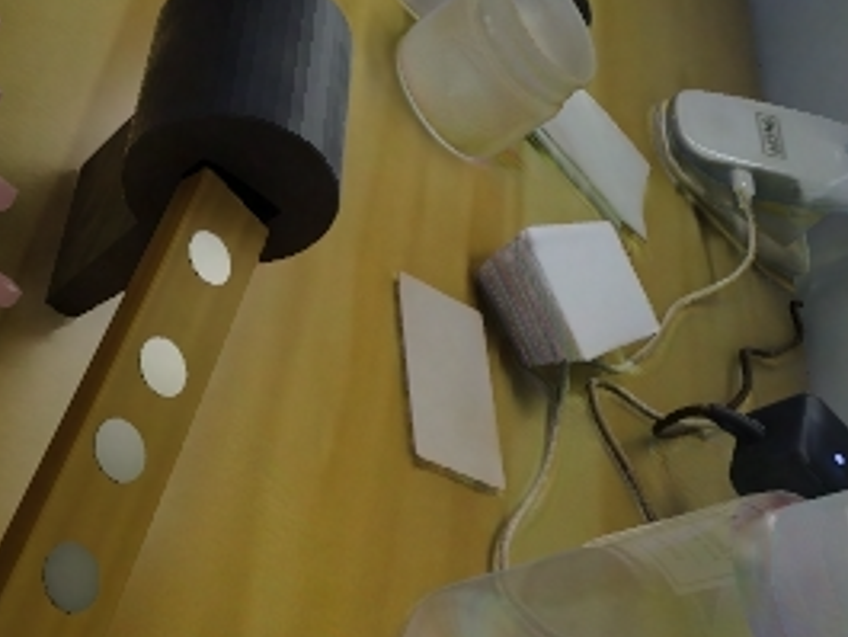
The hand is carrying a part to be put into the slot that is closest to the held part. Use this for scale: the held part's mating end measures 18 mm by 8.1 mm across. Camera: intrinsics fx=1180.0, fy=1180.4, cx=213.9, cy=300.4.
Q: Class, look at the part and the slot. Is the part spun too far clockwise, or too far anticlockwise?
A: clockwise

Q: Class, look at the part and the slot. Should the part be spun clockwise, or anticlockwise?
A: anticlockwise

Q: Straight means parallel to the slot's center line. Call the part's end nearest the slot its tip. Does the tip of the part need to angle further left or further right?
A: Further left

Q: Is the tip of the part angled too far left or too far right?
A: Too far right

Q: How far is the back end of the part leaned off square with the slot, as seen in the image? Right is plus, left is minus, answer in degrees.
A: -11°

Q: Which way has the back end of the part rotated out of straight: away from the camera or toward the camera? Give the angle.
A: Toward the camera, 4°
